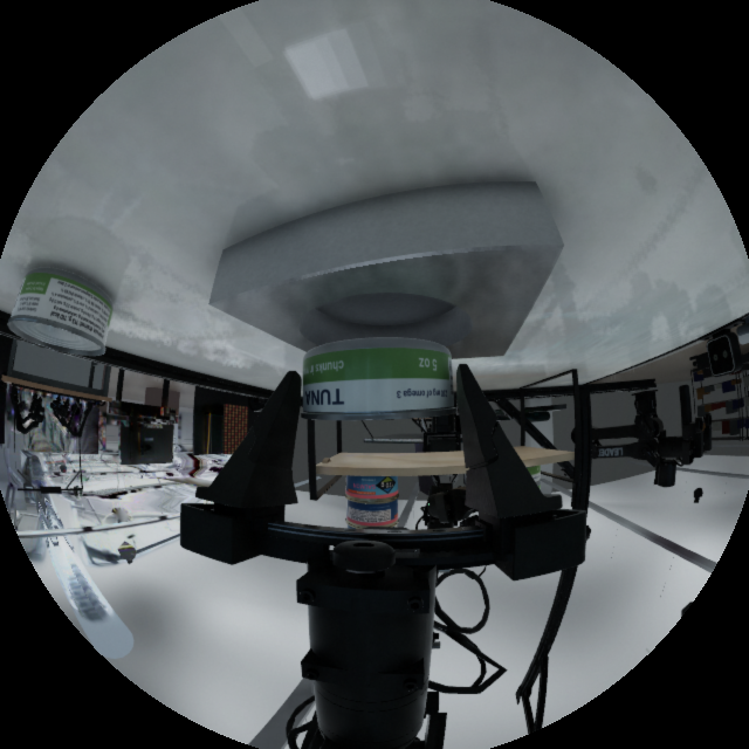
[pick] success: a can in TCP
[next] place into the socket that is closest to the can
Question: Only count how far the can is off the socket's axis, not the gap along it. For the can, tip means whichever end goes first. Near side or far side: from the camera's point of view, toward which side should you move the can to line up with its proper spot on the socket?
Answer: Near side

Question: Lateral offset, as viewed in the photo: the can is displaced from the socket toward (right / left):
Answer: Left

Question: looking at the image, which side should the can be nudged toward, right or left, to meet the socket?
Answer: right

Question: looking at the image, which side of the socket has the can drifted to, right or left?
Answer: left

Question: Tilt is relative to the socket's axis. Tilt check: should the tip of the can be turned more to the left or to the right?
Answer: right

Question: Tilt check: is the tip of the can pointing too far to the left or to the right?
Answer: left

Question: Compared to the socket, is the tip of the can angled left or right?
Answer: Left.

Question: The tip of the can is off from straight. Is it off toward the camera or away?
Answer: toward
